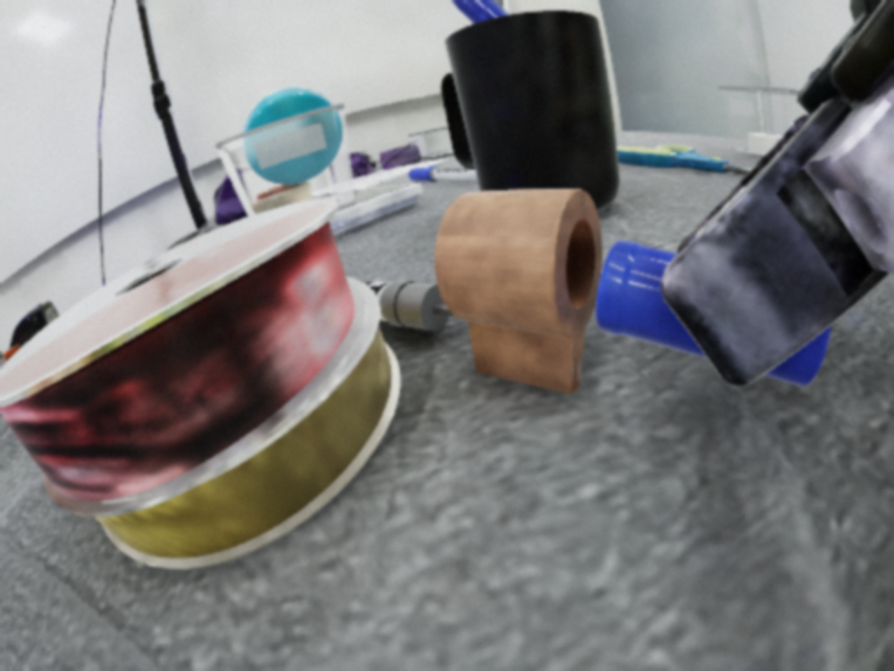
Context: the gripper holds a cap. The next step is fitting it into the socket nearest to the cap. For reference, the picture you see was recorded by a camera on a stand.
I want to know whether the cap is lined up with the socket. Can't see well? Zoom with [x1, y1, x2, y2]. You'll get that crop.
[430, 110, 890, 570]
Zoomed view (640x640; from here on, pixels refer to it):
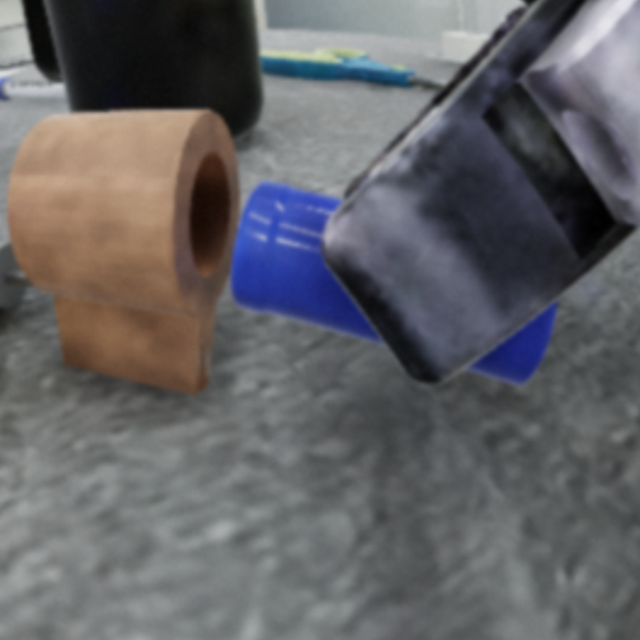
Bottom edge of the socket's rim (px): (207, 276)
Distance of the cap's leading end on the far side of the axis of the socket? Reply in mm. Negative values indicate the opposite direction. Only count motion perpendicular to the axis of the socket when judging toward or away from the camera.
-4.4
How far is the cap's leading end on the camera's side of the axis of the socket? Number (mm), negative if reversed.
4.4
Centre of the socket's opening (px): (211, 214)
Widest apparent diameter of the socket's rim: 125 px
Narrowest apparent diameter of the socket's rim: 40 px
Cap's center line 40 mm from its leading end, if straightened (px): (543, 285)
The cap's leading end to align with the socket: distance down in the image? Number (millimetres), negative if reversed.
-3.5
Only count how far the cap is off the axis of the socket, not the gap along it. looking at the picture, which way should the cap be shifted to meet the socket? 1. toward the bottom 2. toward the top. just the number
2
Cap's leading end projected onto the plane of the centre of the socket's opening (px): (200, 238)
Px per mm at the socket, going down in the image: 6.9
